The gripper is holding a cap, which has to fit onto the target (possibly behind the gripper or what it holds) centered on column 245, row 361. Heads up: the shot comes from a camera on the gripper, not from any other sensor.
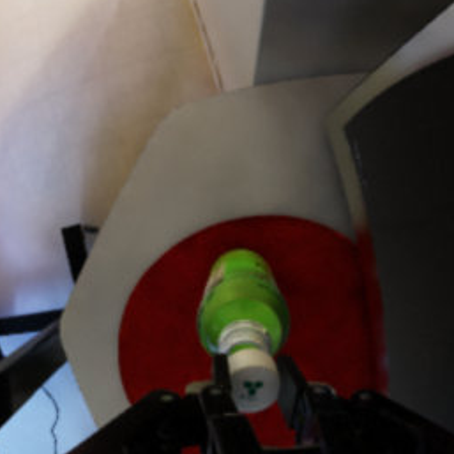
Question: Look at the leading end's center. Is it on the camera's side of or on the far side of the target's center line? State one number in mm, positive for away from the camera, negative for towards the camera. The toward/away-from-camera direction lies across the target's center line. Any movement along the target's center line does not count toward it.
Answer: 4.8

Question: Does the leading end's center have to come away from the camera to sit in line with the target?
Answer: no

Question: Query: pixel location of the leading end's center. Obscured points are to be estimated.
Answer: [248, 371]

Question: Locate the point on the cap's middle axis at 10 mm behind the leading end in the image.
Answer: [250, 382]

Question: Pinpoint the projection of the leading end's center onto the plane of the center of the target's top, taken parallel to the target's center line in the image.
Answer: [248, 368]

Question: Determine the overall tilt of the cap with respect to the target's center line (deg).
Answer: 7
